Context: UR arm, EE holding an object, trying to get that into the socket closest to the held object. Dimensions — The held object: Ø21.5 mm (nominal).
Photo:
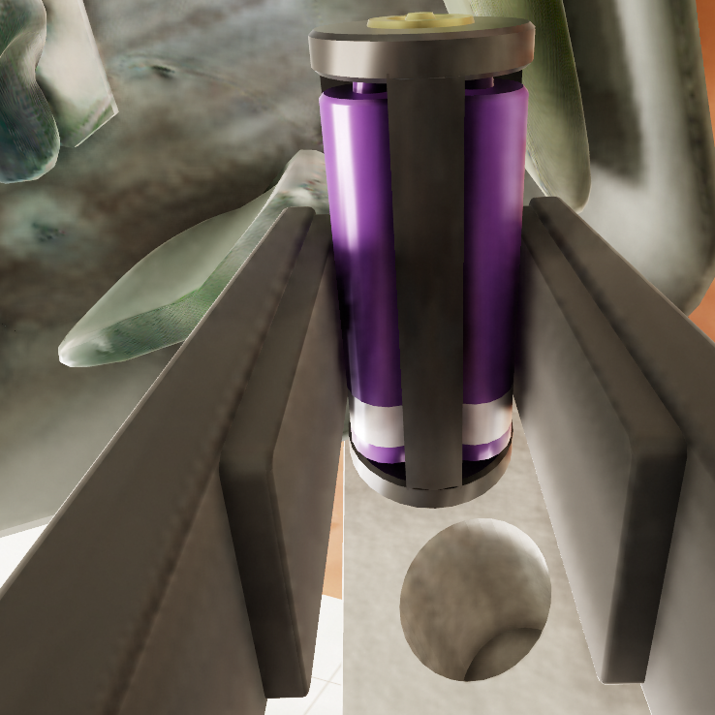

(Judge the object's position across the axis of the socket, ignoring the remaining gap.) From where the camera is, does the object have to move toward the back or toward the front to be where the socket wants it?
back

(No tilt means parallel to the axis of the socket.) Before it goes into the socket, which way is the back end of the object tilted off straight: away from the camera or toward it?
The back end is tilted 6° toward the camera.

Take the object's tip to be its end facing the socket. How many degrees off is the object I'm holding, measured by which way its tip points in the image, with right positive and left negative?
-17°

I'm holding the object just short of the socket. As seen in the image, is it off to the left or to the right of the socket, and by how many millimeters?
To the right, 3.3 mm

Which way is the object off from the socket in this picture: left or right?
right
